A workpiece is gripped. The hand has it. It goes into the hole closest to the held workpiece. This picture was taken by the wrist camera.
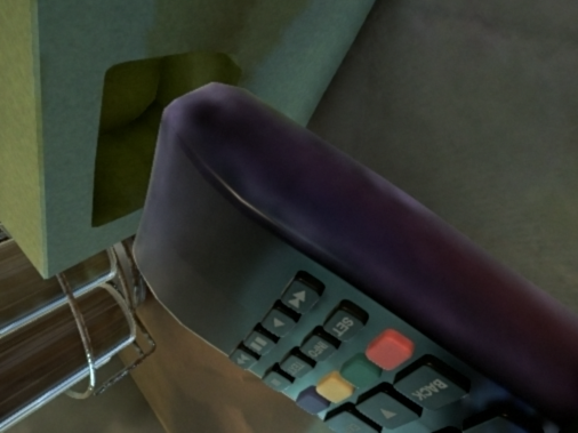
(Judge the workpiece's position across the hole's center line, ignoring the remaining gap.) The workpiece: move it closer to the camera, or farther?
Farther
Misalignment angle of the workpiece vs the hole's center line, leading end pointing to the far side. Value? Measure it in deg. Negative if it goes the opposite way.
-9
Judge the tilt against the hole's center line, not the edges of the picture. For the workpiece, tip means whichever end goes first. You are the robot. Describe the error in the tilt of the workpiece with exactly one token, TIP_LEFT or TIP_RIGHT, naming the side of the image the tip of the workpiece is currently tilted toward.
TIP_LEFT
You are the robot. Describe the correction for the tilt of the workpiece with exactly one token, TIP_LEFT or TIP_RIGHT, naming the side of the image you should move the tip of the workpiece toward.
TIP_RIGHT
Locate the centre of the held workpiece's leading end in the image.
(166, 166)
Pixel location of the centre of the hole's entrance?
(168, 139)
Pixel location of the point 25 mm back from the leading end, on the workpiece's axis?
(279, 244)
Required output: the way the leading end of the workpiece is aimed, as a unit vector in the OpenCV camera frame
[-0.82, -0.58, -0.04]
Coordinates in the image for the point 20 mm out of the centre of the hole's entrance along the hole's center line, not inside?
(233, 211)
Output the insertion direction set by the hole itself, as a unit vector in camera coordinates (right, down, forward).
[-0.70, -0.69, 0.19]
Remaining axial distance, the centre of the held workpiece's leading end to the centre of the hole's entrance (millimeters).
6.4 mm
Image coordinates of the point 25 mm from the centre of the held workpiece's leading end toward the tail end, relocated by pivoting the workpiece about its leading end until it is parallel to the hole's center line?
(255, 267)
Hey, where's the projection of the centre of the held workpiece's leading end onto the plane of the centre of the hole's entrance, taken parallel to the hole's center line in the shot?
(145, 143)
